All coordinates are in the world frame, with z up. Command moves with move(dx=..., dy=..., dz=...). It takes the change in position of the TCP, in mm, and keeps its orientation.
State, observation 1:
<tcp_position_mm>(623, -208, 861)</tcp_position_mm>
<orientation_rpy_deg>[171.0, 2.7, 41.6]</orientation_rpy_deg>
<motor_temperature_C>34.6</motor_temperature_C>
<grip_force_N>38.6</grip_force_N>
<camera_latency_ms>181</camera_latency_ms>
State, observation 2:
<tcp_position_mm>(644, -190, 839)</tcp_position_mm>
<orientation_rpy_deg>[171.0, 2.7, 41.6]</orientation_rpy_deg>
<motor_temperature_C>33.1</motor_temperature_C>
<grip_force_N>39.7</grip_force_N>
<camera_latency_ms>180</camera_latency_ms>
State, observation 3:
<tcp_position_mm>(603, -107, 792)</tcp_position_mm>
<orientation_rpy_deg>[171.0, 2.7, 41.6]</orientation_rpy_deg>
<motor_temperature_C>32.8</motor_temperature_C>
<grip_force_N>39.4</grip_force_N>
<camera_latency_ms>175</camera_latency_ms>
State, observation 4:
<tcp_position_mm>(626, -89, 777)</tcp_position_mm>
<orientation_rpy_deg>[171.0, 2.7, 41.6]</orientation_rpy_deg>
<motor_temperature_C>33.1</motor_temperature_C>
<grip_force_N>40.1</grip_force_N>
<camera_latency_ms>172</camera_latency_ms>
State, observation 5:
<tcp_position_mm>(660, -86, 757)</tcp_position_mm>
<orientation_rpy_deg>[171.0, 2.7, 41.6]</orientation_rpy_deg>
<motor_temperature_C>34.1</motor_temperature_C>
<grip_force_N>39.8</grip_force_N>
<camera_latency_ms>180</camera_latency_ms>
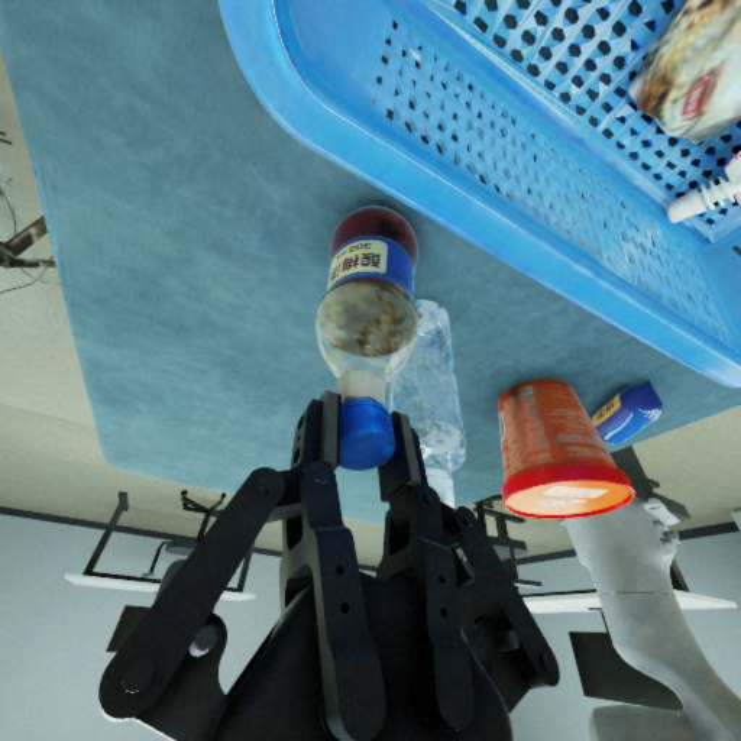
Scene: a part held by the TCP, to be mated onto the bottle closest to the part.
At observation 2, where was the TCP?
(644, -190, 839)
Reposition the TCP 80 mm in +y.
move(dx=0, dy=80, dz=0)
